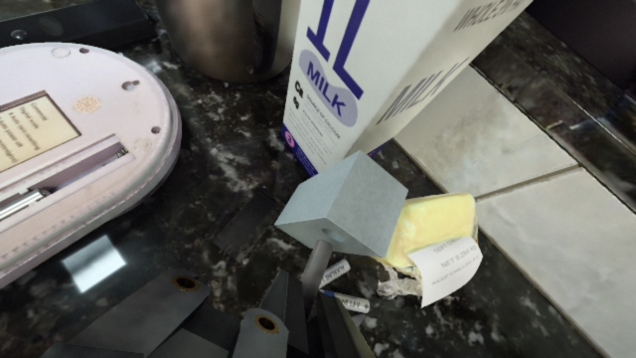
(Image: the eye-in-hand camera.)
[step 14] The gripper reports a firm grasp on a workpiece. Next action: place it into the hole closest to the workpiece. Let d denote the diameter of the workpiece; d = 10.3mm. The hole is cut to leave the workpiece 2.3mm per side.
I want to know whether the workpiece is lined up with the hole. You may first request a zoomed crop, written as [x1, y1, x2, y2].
[270, 220, 370, 320]
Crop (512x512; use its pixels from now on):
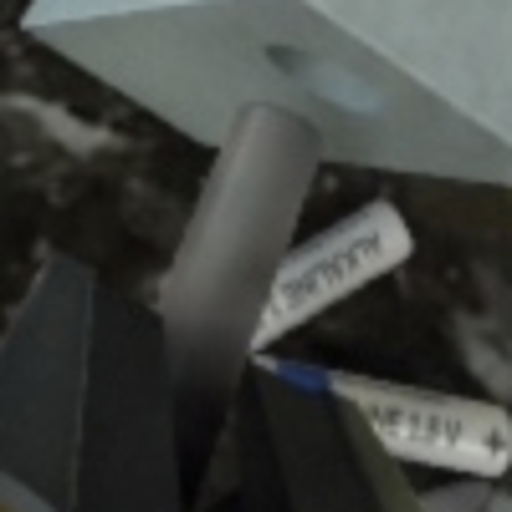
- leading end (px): (282, 121)
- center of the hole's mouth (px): (325, 80)
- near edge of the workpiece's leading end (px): (289, 105)
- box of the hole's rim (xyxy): [264, 44, 388, 114]
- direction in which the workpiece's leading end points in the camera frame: [0.37, -0.73, 0.58]
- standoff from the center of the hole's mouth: 5.1 mm
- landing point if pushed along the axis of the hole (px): (302, 80)
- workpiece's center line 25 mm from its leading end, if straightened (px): (173, 342)
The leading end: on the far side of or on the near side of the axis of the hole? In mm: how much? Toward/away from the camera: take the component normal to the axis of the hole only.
Can't tell exactly from this view: somewhere between 2.0 mm to the far side and 12.0 mm to the far side. I'd look again from closer, or from another side.
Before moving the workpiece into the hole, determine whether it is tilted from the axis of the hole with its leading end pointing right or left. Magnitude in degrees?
left, 4.9 deg
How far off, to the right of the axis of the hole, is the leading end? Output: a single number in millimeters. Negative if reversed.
-2.2
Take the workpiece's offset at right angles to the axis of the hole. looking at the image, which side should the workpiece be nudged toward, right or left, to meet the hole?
right
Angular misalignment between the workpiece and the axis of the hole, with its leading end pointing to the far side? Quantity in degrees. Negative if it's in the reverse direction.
9.3
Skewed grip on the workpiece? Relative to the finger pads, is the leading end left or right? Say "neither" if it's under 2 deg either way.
neither
